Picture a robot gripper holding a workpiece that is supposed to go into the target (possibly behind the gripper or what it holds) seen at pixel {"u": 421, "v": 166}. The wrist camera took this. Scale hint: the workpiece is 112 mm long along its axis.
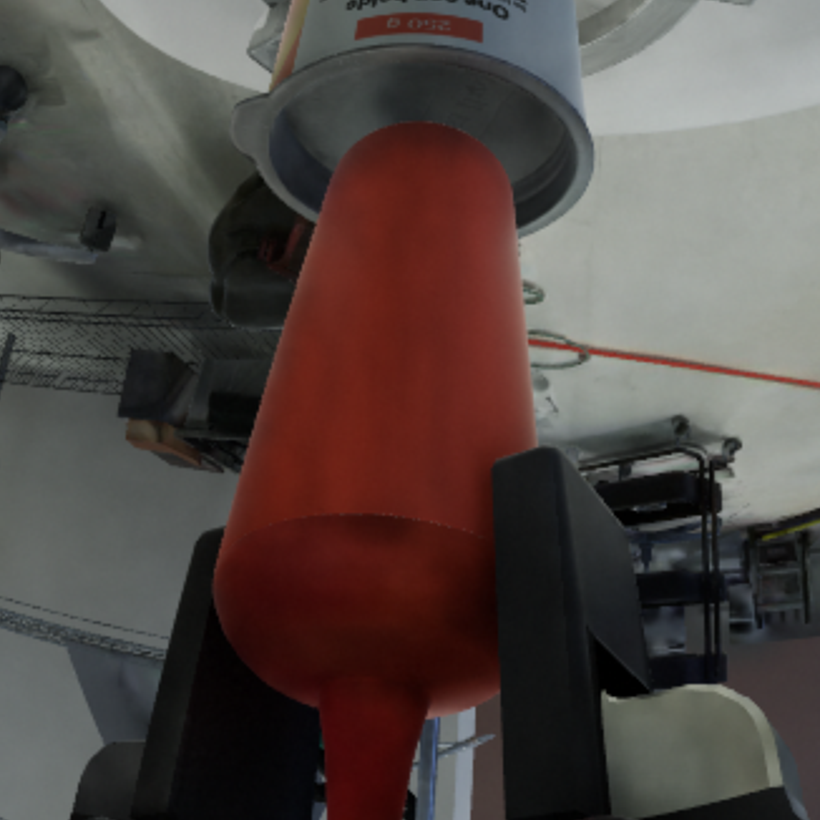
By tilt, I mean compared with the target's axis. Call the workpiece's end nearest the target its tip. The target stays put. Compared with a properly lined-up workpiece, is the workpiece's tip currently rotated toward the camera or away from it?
The tip is rotated 27° away from the camera.

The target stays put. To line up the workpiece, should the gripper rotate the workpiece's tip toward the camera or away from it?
Rotate the tip 27° toward the camera.
